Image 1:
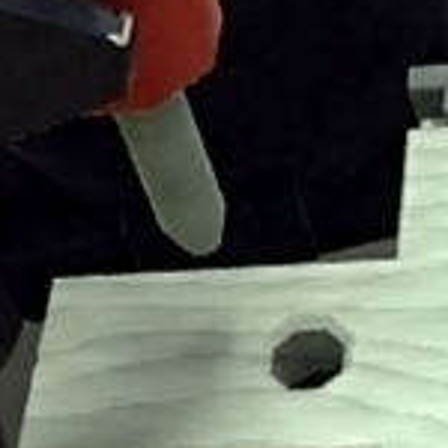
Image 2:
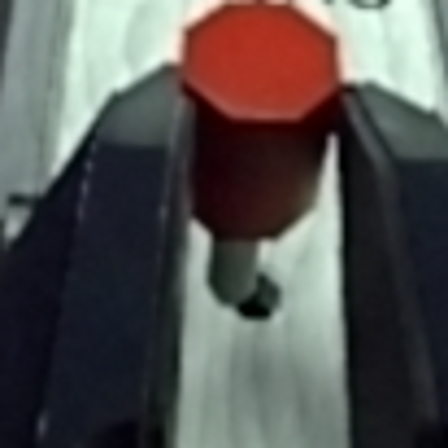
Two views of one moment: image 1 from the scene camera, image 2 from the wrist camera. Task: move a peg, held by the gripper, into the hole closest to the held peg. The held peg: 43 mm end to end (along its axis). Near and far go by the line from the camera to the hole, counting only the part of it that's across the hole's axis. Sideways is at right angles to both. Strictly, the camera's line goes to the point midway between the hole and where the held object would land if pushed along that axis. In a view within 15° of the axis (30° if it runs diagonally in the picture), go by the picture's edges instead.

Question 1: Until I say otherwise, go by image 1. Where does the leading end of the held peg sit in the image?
(203, 244)
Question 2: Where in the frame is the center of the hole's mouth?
(305, 353)
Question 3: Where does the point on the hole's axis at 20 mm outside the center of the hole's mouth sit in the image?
(249, 218)
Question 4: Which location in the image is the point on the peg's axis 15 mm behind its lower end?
(157, 124)
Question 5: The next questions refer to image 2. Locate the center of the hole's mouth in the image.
(256, 291)
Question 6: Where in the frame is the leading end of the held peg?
(227, 297)
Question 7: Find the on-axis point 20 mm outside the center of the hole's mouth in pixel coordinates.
(282, 204)
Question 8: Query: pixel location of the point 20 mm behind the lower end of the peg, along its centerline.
(241, 199)
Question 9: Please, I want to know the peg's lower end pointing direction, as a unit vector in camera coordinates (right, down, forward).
[-0.04, 0.70, 0.72]
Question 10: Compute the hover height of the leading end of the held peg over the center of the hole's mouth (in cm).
1.1
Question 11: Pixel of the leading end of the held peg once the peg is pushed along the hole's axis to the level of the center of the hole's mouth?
(215, 341)
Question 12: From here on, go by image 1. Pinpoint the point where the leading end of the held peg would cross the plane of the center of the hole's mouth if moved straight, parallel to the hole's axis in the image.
(236, 314)
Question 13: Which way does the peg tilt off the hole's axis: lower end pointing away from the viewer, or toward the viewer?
Toward
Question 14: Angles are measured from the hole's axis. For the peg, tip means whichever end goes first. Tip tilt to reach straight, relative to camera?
3° away from the camera.
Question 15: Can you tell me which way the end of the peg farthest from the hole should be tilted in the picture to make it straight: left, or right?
Left
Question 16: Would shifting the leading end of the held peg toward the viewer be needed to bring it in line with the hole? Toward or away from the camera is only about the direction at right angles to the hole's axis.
Yes
